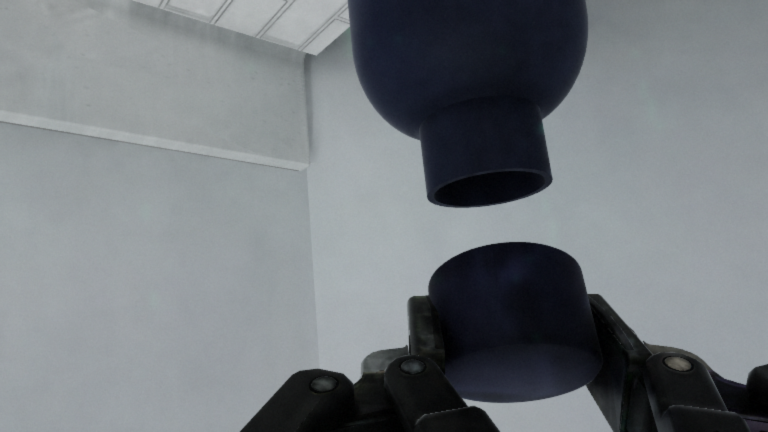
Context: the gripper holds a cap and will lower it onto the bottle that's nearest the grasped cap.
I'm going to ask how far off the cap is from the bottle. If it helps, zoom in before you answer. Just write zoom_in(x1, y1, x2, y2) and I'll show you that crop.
zoom_in(360, 142, 650, 432)
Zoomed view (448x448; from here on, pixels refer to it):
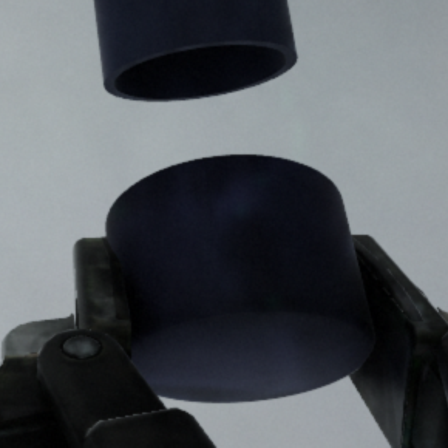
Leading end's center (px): (221, 216)
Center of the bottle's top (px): (199, 74)
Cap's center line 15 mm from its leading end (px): (232, 292)
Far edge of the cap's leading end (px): (229, 268)
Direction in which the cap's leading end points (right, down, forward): [-0.01, -0.80, 0.59]
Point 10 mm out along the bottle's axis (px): (206, 125)
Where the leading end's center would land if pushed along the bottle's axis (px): (200, 73)

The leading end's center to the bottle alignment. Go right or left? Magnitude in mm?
0.2 mm left

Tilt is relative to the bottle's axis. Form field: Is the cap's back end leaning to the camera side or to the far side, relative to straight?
The back end leans 22° to the camera side.

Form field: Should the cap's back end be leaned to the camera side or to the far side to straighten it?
The back end should be leaned 22° to the far side.
